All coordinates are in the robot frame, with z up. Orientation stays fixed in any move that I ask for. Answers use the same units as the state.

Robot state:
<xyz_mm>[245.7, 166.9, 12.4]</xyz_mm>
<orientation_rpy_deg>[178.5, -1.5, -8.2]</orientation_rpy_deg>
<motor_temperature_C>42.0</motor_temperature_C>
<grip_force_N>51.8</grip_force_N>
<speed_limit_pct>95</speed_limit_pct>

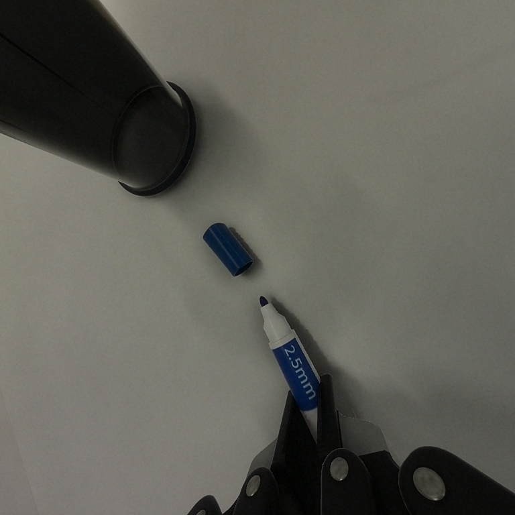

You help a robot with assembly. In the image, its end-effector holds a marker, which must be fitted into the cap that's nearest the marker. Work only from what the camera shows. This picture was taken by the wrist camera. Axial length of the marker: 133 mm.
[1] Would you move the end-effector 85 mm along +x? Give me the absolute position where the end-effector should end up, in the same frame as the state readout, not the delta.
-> [330.7, 166.9, 12.4]
